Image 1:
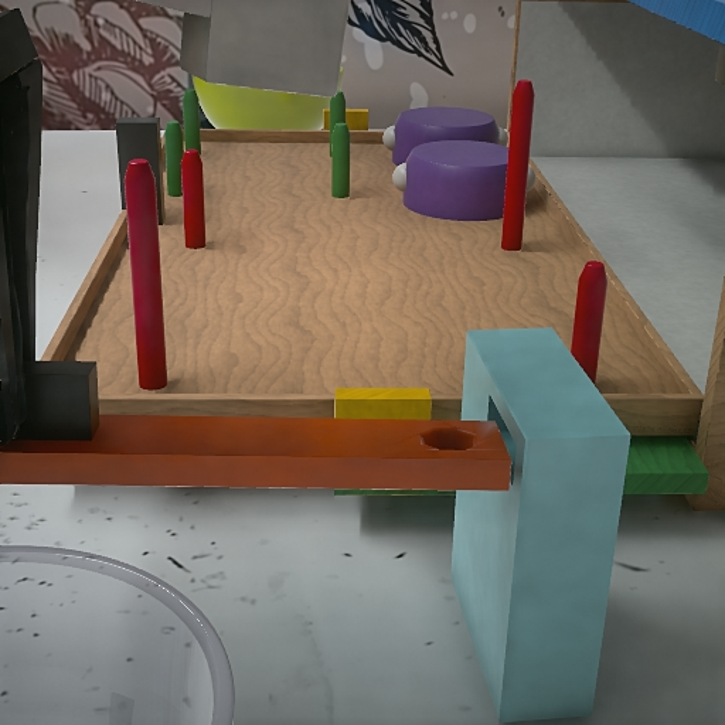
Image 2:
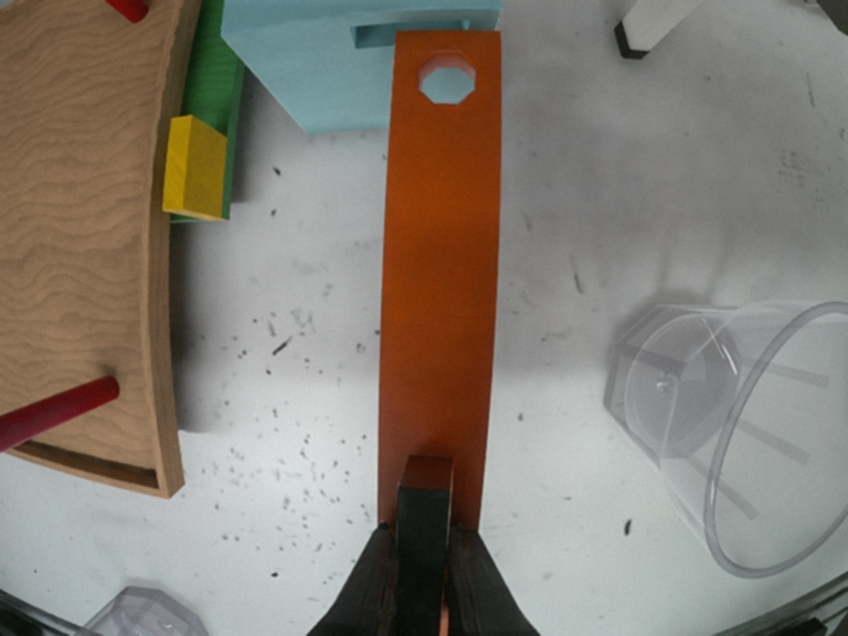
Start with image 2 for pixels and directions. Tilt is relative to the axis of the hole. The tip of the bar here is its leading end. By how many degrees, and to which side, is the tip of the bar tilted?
5° to the right

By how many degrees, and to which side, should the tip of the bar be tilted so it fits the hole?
5° to the left

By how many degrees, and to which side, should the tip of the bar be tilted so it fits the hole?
5° to the left

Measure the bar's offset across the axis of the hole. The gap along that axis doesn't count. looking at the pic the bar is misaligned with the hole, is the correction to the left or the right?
to the left

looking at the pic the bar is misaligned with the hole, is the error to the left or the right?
to the right

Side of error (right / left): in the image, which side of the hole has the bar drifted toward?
Right

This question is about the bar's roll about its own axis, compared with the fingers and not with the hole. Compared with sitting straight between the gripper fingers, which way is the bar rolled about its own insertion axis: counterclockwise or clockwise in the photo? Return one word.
counterclockwise

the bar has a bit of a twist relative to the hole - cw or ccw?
ccw

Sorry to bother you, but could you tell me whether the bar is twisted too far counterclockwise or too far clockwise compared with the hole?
Counterclockwise
